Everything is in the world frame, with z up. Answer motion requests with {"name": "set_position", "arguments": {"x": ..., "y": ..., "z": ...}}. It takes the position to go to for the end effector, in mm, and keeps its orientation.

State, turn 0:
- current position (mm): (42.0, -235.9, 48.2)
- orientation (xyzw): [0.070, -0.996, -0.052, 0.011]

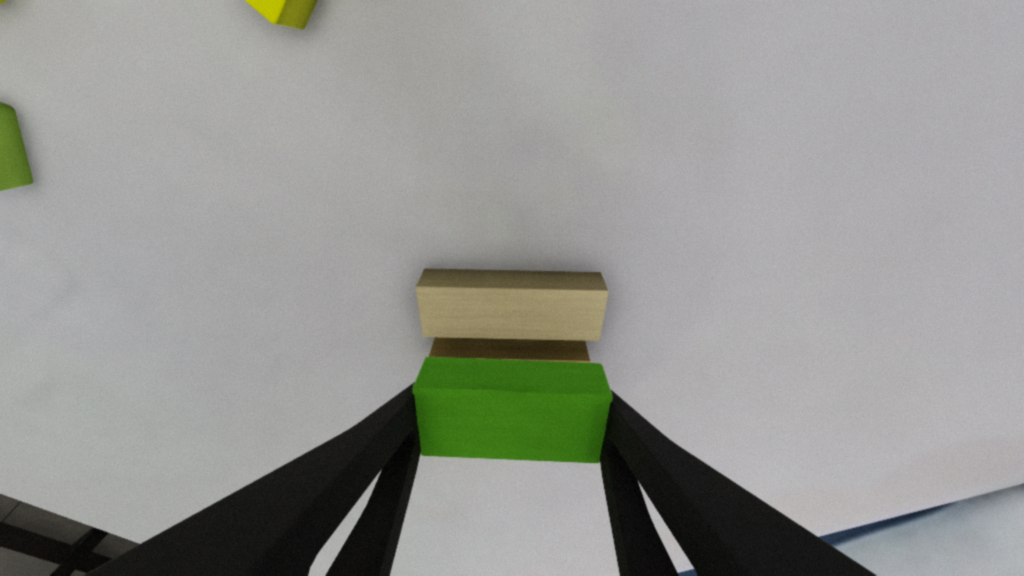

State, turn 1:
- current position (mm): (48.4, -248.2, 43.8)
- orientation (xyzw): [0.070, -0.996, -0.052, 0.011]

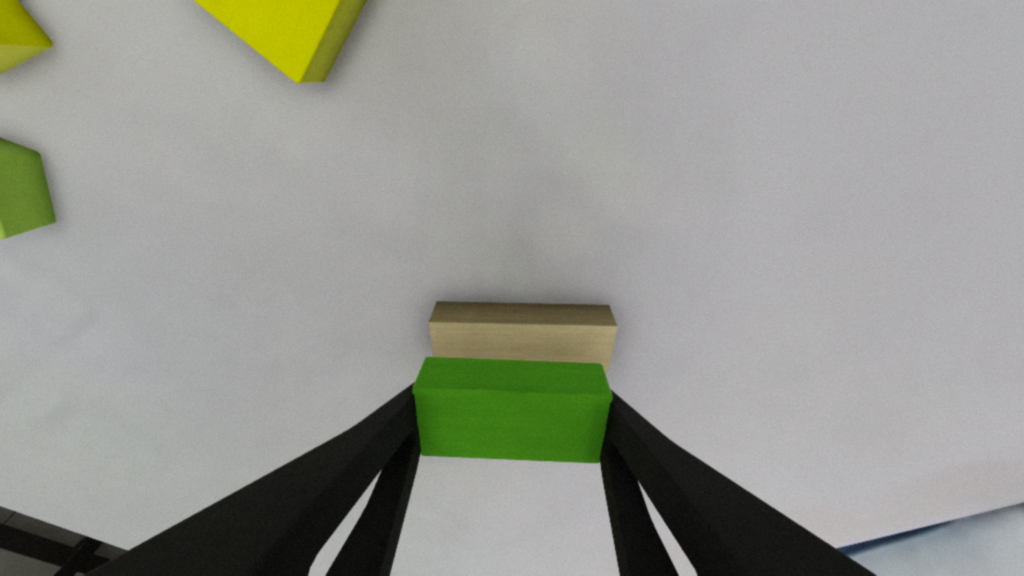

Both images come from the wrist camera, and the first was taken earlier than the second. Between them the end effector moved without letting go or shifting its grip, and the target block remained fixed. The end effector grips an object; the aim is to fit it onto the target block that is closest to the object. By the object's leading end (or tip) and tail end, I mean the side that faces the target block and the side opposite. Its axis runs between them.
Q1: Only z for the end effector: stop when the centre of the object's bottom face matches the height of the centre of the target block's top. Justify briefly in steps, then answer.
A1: Now at (48.4, -248.2, 43.8)
Move by (0.0, 0.0, -25.8)
x: 48.4 + 0.0 = 48.4
y: -248.2 + 0.0 = -248.2
z: 43.8 - 25.8 = 18.0
=> {"name": "set_position", "arguments": {"x": 48.4, "y": -248.2, "z": 18.0}}
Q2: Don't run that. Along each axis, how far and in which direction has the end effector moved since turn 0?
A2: (6.4, -12.3, -4.4)
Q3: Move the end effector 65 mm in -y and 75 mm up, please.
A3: {"name": "set_position", "arguments": {"x": 48.4, "y": -313.2, "z": 118.8}}
